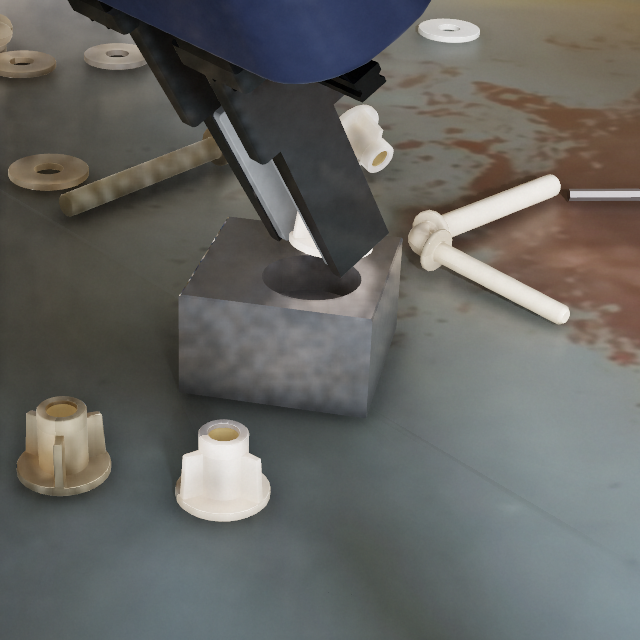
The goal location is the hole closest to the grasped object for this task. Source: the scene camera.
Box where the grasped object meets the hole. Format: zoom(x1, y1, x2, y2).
zoom(190, 150, 400, 360)
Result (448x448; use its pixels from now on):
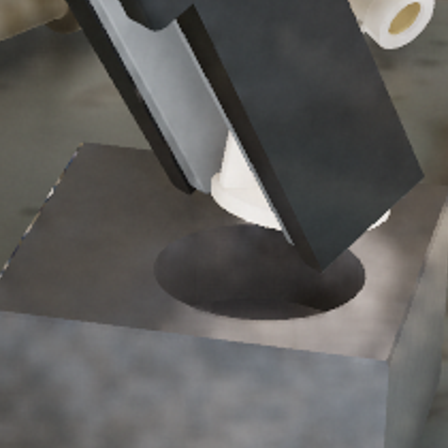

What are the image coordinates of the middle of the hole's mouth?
(259, 271)

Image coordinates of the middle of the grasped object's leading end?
(299, 202)

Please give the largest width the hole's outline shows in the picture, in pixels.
212 px

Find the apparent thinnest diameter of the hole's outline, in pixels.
96 px

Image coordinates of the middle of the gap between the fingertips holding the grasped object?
(294, 177)

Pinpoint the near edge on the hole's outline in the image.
(257, 320)

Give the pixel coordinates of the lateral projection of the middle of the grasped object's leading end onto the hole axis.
(261, 234)

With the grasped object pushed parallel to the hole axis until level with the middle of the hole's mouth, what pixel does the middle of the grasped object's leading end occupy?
(297, 238)

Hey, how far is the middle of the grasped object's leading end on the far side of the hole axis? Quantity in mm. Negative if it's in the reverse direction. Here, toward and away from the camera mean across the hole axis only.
10

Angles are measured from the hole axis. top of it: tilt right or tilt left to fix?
left

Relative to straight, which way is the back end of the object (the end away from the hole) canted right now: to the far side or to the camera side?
Far side

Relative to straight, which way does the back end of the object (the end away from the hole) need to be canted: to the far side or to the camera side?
Camera side
